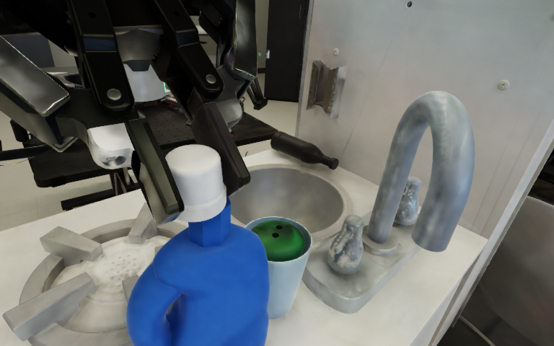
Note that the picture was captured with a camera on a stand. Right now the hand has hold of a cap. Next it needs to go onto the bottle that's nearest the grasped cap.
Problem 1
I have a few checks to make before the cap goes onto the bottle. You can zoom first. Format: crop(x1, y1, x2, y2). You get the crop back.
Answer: crop(140, 120, 270, 250)
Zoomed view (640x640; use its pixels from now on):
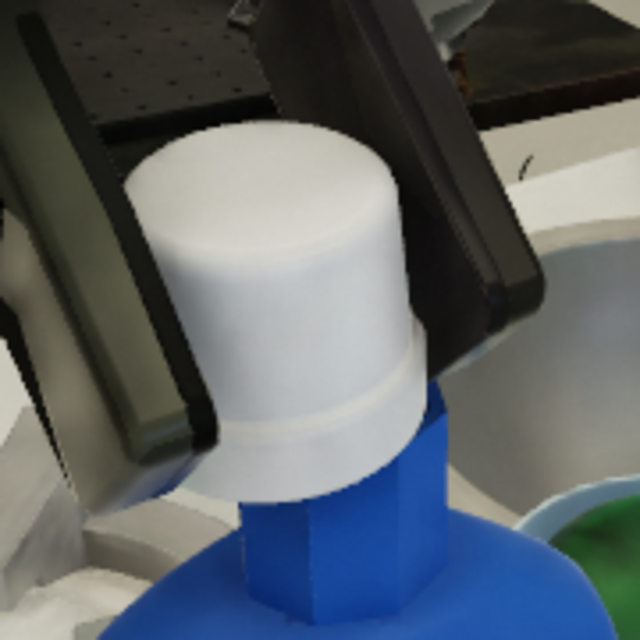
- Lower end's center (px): (280, 403)
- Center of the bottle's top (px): (337, 399)
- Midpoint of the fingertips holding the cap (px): (329, 410)
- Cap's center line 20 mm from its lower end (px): (261, 215)
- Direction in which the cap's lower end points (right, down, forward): [-0.08, 0.81, 0.58]
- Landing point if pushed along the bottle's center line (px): (282, 433)

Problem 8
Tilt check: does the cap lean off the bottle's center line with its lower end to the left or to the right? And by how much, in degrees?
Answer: Right, 1.5 degrees

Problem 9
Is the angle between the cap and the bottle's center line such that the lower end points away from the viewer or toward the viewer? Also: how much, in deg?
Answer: Away, 6.4 degrees

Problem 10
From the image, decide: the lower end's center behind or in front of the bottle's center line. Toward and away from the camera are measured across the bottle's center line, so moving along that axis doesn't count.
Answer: In front

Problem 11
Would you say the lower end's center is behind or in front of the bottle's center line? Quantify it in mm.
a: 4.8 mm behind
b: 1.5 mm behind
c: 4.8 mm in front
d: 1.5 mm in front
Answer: c
